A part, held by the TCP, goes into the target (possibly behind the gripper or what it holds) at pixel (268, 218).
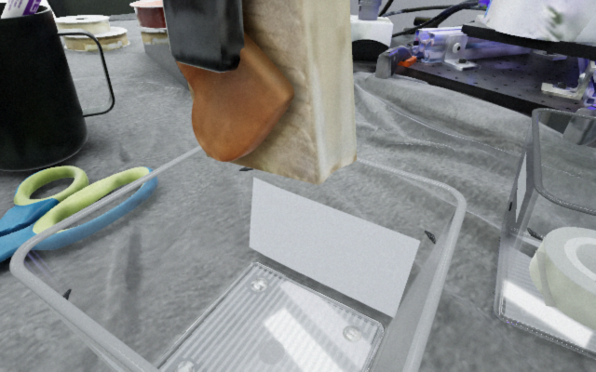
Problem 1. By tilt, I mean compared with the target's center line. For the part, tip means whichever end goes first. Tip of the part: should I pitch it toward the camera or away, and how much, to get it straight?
Away, 9°

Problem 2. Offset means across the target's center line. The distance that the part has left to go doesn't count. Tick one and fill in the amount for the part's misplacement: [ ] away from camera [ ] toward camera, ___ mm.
Away from camera, 18 mm

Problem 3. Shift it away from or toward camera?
Toward

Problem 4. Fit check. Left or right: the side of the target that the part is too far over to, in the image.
Right

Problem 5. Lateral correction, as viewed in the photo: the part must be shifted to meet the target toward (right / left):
Left

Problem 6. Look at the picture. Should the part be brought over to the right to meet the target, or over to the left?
left

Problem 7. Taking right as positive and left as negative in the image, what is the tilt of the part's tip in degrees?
8°

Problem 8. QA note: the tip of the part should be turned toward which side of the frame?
Left

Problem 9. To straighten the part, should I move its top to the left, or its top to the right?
Top to the right
